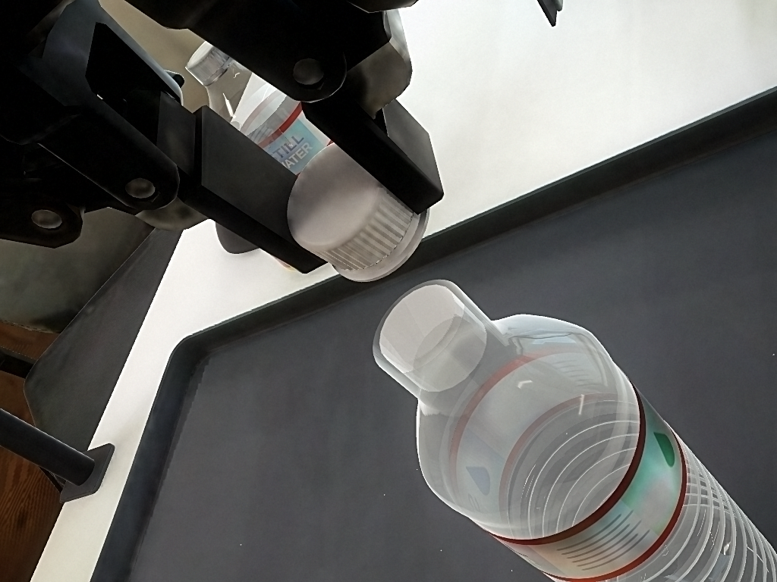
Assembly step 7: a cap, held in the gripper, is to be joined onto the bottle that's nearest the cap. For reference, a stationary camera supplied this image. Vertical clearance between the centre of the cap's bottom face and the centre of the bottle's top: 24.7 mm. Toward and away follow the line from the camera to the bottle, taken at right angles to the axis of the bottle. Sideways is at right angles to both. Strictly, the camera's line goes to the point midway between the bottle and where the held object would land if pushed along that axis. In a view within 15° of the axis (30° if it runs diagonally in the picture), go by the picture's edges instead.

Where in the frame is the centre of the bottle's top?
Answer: (416, 322)
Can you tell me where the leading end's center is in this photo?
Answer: (378, 224)
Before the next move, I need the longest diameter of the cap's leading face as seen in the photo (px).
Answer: 125 px
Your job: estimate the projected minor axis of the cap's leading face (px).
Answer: 87 px
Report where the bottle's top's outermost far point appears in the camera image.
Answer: (397, 302)
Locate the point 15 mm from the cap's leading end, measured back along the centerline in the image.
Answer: (335, 194)
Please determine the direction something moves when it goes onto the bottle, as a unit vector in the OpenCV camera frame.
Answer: [0.60, 0.57, 0.56]
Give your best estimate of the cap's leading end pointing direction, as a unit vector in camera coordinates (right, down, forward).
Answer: [0.58, 0.34, 0.74]
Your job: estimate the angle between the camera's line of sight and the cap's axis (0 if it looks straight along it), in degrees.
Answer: 46°
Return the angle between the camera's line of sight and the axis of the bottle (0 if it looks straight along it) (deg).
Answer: 53°
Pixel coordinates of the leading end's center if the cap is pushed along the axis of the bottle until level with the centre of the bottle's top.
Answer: (441, 289)
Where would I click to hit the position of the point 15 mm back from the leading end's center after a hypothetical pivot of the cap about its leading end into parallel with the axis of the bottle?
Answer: (334, 179)
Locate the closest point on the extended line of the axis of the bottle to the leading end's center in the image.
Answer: (350, 259)
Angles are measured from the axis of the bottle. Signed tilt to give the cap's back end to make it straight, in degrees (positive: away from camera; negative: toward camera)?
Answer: +15°
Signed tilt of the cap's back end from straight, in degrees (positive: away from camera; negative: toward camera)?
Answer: -15°
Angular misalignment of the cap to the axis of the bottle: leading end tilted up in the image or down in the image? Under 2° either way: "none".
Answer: Up
